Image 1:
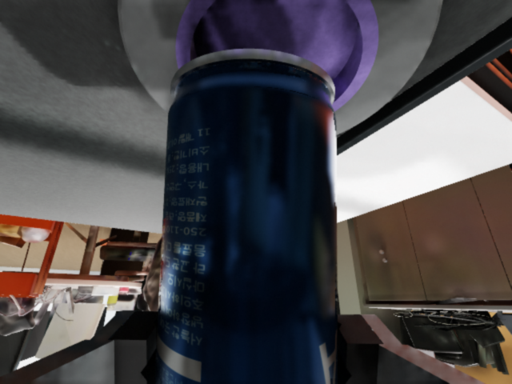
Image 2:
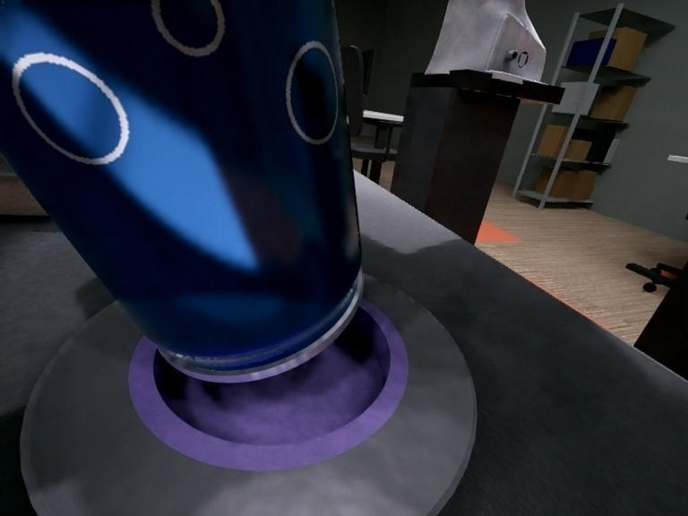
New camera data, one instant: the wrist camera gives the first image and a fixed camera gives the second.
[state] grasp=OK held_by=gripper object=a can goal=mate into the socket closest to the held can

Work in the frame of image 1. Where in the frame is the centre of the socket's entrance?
(274, 72)
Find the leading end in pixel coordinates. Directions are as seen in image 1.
(253, 97)
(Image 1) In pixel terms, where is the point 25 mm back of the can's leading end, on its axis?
(251, 172)
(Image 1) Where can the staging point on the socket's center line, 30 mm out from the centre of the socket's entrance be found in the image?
(277, 144)
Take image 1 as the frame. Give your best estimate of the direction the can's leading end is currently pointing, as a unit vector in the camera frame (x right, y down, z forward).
[0.02, -1.00, 0.08]
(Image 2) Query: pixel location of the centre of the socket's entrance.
(280, 339)
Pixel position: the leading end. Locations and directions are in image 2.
(263, 290)
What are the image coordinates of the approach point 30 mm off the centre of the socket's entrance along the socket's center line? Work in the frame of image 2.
(285, 231)
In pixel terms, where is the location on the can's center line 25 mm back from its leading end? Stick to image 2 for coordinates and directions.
(230, 204)
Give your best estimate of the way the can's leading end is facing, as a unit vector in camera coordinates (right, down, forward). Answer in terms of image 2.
[0.12, 0.77, 0.62]
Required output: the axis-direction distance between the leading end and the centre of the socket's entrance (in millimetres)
11
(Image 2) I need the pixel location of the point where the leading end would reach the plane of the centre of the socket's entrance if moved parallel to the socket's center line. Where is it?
(262, 326)
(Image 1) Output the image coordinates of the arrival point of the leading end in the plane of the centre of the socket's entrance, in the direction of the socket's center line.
(253, 72)
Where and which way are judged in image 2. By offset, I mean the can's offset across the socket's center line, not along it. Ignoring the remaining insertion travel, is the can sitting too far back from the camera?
Yes.
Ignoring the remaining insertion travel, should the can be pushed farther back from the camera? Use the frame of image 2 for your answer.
No.
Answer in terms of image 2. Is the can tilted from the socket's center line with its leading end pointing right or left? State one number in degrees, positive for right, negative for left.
15.5
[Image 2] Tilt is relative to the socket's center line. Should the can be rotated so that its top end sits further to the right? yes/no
yes
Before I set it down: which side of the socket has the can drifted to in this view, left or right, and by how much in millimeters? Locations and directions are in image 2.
Left, 5 millimeters
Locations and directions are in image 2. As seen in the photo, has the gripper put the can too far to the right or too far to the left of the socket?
It has put it too far to the left.
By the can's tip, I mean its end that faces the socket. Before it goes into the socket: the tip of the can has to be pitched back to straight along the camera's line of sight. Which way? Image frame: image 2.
Toward the lens
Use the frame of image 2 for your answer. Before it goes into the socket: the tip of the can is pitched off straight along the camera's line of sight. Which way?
Away from the lens
